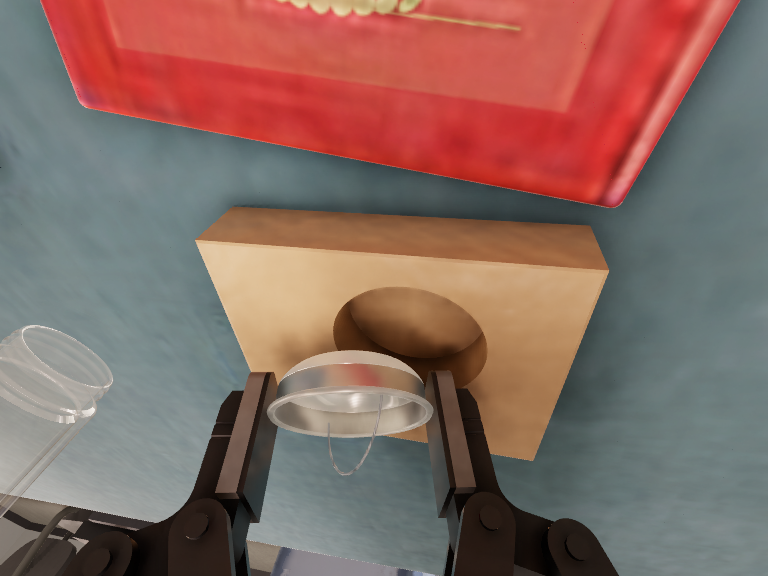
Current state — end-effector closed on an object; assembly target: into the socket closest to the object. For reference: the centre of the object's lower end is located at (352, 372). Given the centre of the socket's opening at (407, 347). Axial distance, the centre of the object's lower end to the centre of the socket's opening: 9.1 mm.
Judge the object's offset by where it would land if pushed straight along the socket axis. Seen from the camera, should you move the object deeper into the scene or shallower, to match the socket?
Shallower
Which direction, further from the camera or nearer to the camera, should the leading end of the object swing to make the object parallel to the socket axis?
Further
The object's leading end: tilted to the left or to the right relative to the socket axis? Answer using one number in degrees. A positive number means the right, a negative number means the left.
-15.9
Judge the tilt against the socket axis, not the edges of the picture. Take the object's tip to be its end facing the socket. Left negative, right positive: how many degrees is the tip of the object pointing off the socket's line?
-15.9°
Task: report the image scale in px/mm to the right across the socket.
3.0
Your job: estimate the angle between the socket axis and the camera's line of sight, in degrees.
48.5°
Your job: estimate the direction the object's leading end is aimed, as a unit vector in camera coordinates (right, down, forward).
[-0.03, -0.83, 0.56]
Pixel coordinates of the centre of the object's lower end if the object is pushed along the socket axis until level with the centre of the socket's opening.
(359, 351)
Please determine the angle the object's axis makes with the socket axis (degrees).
21.4°
